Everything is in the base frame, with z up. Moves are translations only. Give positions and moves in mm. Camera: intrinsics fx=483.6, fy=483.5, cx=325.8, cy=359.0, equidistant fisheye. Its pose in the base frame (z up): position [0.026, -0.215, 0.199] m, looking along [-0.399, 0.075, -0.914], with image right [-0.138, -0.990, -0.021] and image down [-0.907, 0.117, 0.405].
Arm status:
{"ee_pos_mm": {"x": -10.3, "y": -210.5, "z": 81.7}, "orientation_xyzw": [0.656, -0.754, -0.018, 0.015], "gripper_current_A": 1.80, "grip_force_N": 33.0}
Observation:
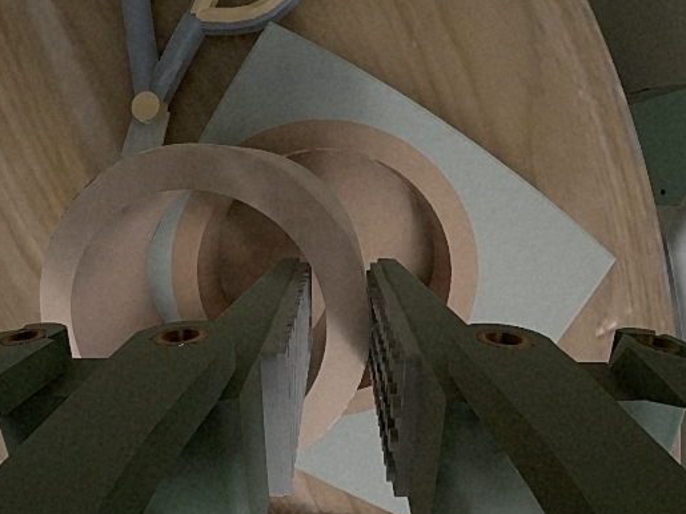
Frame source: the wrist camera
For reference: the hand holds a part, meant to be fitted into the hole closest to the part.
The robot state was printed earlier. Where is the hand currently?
{"x": -10.3, "y": -210.5, "z": 81.7}
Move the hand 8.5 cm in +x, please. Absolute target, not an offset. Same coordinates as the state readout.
{"x": 74.7, "y": -210.5, "z": 81.7}
